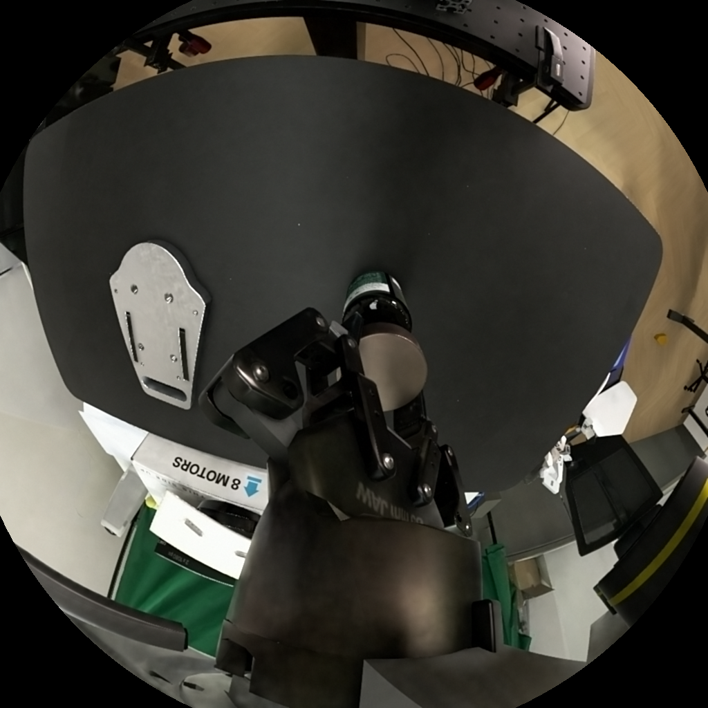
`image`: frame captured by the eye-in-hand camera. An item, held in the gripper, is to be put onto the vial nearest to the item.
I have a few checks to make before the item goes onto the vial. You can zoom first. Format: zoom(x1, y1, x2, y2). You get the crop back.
zoom(290, 250, 470, 430)
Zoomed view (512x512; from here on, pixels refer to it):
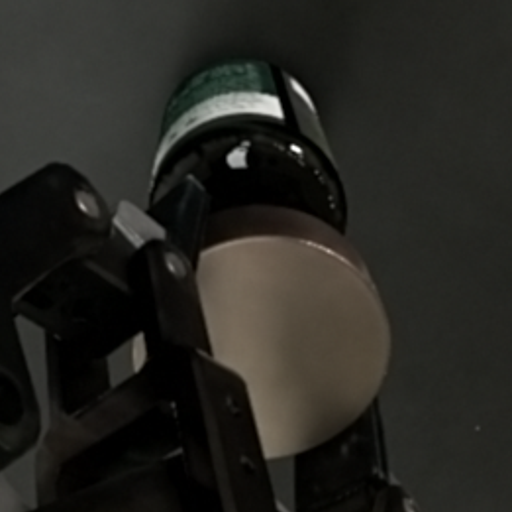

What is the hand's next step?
Swing the item's back end 5° further from the camera, pivoting on its leading end. Shift the item 11.1 mm further from the camera. Then push it straight on.

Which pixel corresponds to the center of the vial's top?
(252, 263)

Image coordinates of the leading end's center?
(257, 317)

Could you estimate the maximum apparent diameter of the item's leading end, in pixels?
236

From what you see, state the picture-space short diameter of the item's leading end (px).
208

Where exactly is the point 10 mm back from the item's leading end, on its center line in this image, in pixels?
(259, 339)

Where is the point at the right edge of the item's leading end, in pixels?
(374, 305)

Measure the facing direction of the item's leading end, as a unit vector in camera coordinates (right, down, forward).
[0.03, -0.45, 0.89]

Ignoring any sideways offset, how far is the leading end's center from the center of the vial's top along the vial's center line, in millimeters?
43.7 mm

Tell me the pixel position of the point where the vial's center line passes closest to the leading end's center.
(260, 355)

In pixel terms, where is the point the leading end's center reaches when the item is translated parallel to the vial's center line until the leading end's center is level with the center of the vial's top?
(248, 228)
